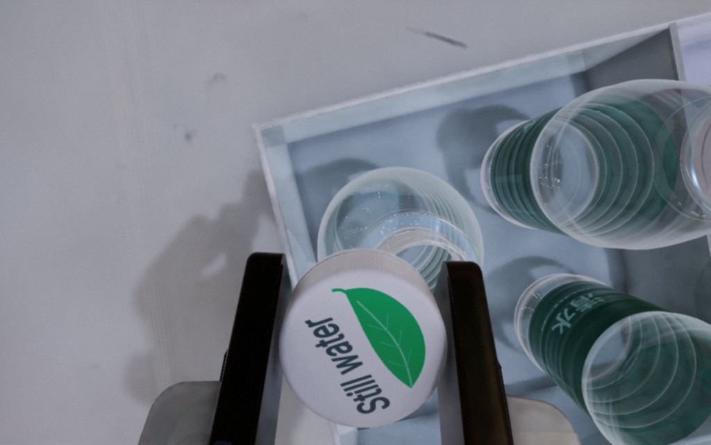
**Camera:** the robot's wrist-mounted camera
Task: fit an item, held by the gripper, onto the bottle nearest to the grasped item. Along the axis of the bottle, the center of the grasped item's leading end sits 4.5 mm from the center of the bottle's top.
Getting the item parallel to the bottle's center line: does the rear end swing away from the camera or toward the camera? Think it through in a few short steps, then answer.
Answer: If it were straight, the item would be seen about 17° from end-on
It's seen about 21° from end-on
Its rear end leans 21 - 17 = 4° away from the camera, so its leading end points toward the camera
Final answer: Toward

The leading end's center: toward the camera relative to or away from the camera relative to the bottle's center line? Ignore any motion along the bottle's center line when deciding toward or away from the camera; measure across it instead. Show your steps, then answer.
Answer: Leading end at [362, 321], bottle at [425, 292]
Gap along the axis ≈ 4.5 mm
Pushed straight on, it lands at [361, 315]
Its miss has a component of 4.4 px away from the camera
Scale that way ≈ 4.34 px/mm
Offset = 4.4 / 4.34 = 1.0 mm
Final answer: Away
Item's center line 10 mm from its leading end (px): [362, 340]
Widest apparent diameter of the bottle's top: 113 px
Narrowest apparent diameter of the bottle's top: 110 px
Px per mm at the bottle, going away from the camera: 4.3
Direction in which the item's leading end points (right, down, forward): [0.00, -0.16, 0.99]
